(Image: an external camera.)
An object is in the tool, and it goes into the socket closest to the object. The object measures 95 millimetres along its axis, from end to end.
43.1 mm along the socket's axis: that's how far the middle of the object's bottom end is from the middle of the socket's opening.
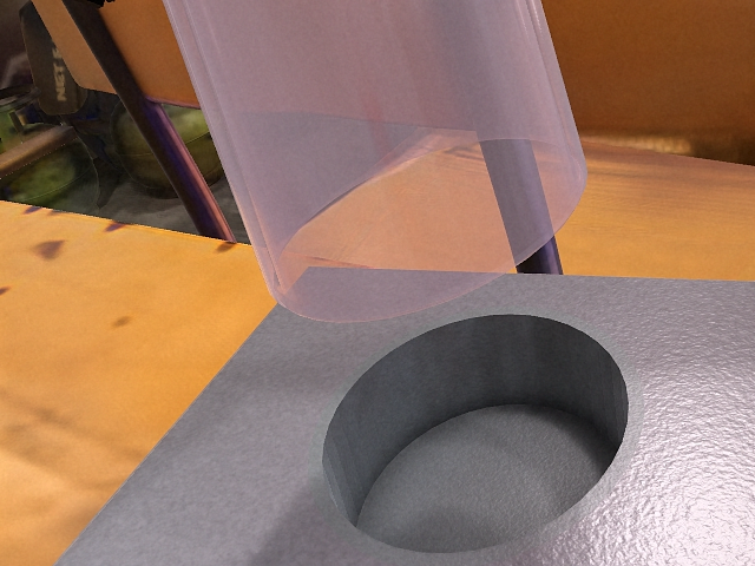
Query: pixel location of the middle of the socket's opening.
(472, 414)
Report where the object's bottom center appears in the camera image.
(425, 219)
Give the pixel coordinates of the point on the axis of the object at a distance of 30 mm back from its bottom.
(375, 56)
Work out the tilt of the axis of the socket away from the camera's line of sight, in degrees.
50°
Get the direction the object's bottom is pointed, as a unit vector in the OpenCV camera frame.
[0.29, 0.84, 0.46]
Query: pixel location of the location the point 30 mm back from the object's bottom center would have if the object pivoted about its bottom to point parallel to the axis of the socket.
(390, 53)
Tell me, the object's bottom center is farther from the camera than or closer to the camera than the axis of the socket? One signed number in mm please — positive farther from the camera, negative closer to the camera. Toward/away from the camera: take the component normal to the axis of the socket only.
2.9
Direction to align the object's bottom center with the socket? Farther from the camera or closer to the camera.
Closer
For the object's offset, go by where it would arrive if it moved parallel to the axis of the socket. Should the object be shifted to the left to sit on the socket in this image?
No
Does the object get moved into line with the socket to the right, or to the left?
right
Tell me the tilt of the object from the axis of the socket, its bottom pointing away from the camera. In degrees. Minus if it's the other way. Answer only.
-2
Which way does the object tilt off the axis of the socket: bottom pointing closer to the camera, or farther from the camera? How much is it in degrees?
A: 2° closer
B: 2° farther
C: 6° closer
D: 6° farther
A
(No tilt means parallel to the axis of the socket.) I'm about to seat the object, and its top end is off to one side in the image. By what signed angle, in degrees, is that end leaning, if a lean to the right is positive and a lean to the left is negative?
-4°
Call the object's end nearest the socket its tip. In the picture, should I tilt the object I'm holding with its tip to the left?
Yes
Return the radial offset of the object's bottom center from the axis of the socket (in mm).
3.1 mm
